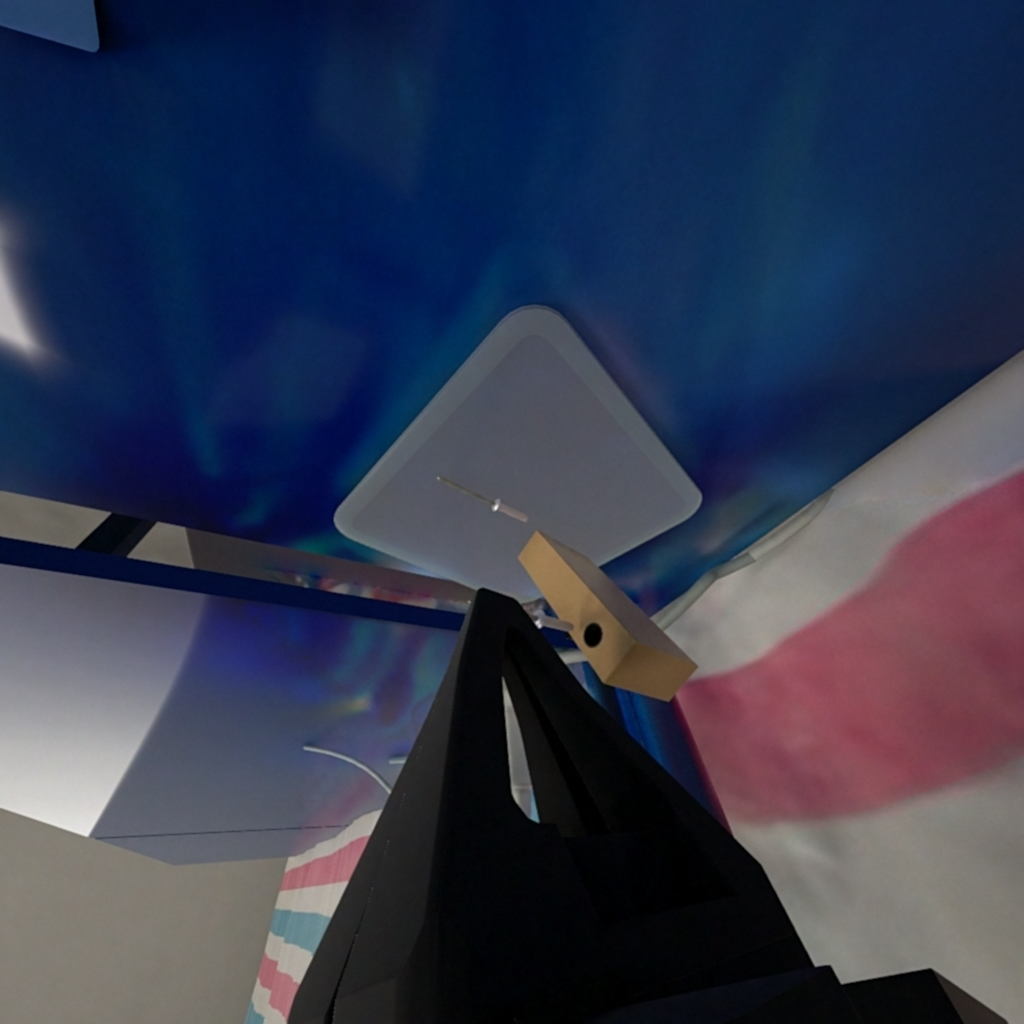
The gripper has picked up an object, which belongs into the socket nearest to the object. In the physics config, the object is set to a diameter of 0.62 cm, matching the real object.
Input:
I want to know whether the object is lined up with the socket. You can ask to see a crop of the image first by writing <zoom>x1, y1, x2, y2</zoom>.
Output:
<zoom>520, 580, 620, 680</zoom>
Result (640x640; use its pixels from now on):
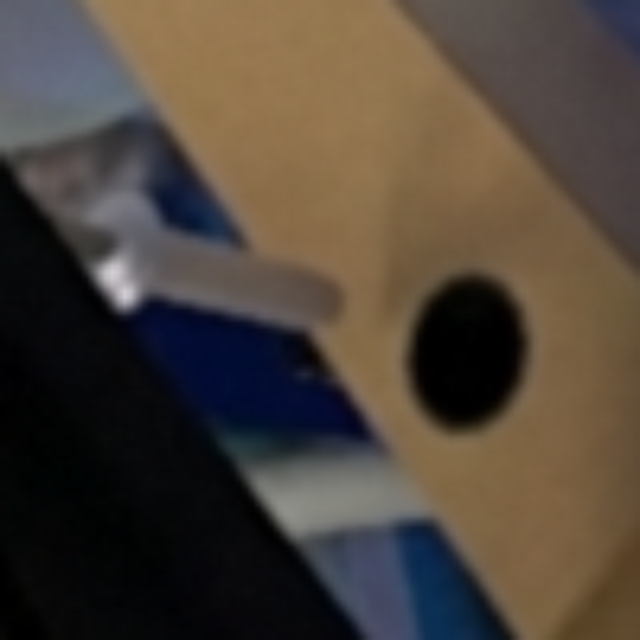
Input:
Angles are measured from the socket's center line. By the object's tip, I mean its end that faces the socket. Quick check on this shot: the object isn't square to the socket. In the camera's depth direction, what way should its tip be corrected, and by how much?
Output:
Toward the camera, 4°
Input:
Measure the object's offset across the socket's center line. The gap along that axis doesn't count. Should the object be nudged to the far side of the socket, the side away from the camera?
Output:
No
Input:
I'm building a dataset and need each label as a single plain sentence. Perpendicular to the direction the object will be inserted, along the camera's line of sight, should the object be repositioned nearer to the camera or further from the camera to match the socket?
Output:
It should be repositioned nearer to the camera.
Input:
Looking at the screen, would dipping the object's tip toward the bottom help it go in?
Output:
Yes
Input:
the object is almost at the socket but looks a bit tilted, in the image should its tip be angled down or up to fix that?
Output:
its tip should be angled down.
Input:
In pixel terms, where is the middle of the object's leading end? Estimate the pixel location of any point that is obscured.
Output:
(332, 304)
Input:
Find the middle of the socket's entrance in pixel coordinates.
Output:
(465, 352)
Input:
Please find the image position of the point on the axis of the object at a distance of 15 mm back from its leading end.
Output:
(151, 258)
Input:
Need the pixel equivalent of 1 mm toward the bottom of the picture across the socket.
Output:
18.8
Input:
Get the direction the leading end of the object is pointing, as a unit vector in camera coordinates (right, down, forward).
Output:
[0.74, 0.35, 0.57]
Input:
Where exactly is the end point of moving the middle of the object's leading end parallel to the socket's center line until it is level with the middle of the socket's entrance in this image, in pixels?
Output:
(370, 318)
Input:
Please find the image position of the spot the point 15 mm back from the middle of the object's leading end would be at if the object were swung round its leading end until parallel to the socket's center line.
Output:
(143, 232)
